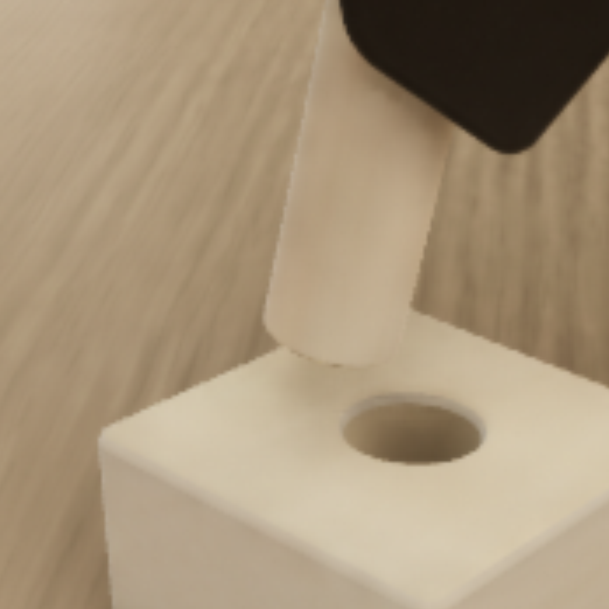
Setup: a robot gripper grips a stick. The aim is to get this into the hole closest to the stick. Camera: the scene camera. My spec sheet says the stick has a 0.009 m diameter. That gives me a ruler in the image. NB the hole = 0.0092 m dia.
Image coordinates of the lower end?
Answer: (331, 337)
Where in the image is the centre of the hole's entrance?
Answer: (413, 423)
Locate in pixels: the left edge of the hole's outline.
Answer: (340, 421)
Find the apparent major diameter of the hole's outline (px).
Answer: 142 px
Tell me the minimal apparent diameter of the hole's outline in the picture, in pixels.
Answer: 69 px
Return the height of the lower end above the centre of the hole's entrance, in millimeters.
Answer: 4.9 mm
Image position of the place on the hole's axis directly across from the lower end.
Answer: (415, 357)
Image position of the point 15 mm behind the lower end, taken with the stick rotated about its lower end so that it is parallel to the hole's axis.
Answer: (331, 114)
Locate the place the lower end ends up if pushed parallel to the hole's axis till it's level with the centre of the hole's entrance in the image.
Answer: (330, 403)
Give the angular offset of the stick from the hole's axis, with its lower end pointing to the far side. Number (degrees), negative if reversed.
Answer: -1
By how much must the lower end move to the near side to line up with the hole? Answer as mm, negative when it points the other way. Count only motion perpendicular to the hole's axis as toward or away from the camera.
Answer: 2.4
